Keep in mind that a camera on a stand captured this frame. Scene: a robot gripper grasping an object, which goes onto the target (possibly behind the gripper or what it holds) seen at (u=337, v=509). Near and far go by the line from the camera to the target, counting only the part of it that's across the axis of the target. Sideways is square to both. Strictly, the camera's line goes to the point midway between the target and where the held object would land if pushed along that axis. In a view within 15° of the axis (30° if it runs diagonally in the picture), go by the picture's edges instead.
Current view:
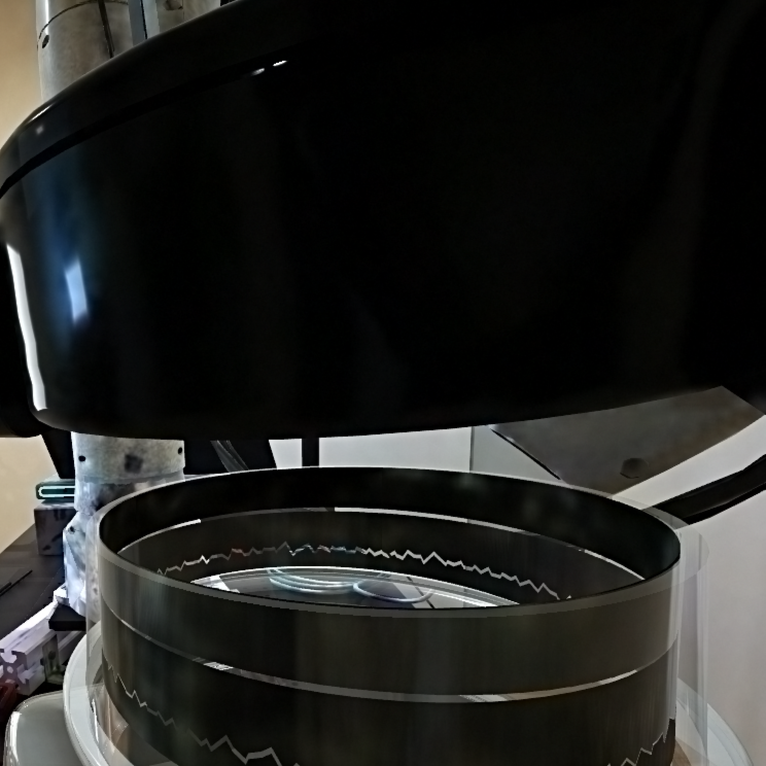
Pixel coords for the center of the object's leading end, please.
[325, 370]

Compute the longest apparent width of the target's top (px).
628 px

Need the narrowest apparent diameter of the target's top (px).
154 px

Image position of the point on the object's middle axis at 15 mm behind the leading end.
[321, 191]

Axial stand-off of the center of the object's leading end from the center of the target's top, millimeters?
13.1 mm

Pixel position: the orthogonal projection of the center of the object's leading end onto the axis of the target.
[337, 369]

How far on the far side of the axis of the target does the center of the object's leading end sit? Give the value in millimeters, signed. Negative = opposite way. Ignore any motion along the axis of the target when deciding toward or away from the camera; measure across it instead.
0.1

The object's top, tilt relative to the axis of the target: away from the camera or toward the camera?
toward

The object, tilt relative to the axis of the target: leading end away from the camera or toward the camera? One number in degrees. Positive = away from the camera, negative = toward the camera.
6.0

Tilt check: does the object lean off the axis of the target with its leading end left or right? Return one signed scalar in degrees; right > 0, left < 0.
0.9

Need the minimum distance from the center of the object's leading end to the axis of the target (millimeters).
1.0 mm
